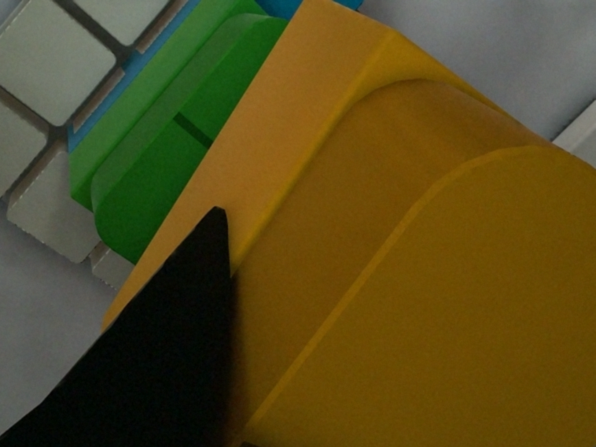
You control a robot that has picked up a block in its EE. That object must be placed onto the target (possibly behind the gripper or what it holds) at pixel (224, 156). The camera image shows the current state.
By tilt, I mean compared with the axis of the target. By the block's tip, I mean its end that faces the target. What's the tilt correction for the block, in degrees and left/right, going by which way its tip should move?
10° left
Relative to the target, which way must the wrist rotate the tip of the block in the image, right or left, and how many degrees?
Left, 10 degrees
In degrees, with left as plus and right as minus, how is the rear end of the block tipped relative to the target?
+10°
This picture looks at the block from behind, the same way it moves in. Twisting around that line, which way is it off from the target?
Counterclockwise.
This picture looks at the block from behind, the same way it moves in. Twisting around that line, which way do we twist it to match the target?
Clockwise.
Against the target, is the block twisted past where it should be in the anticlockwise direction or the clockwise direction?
anticlockwise
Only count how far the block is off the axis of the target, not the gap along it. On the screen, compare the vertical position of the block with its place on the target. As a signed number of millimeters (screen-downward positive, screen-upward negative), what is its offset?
+0.9 mm
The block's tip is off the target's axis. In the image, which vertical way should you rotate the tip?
Down
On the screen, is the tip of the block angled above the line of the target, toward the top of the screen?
Yes
